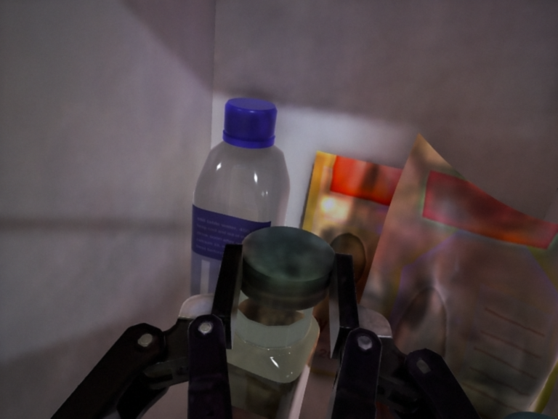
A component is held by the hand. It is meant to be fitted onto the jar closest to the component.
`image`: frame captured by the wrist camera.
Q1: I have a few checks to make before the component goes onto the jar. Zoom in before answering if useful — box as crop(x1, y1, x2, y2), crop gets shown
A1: crop(160, 180, 360, 380)
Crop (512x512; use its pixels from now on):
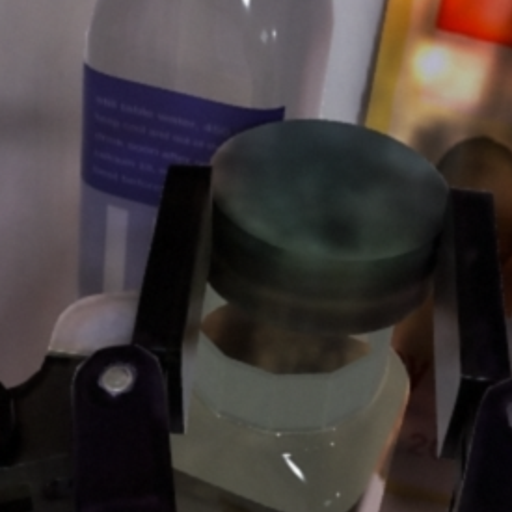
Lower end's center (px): (316,252)
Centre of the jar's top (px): (288,304)
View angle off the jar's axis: 50.2°
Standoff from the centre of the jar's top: 10 mm
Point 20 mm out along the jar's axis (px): (300,215)
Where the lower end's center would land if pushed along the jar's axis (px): (310,296)
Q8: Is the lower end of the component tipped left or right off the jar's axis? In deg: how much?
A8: 1.1° left
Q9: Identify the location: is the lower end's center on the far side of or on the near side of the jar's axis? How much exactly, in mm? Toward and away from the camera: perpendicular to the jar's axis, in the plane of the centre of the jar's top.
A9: 3 mm to the far side
